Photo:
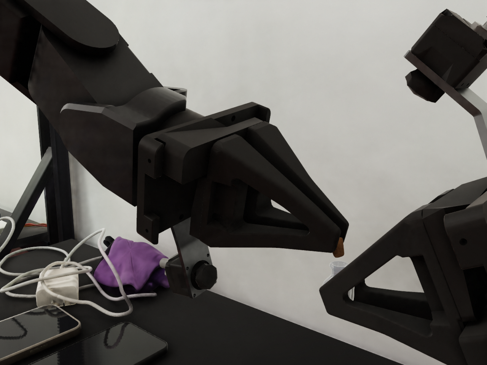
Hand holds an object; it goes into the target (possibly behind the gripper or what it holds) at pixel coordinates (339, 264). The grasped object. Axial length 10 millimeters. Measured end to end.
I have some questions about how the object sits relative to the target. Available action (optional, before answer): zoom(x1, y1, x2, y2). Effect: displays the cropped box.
zoom(290, 200, 390, 300)
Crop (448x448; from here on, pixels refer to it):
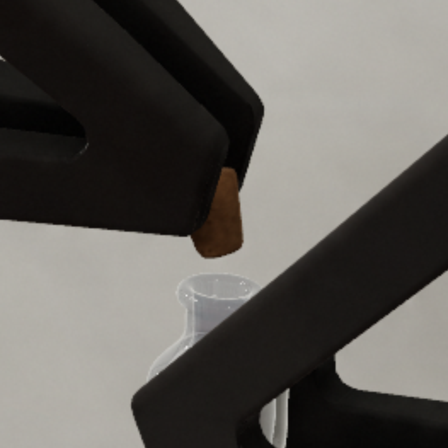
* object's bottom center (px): (222, 254)
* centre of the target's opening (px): (221, 286)
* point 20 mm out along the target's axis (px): (229, 126)
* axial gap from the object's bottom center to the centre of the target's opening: 4 mm
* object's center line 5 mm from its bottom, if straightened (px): (224, 214)
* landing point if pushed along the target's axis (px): (220, 288)
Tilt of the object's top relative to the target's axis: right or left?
left
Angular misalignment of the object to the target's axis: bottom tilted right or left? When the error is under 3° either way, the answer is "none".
right
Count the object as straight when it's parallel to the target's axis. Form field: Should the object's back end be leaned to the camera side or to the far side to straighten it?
The back end should be leaned 10° to the camera side.
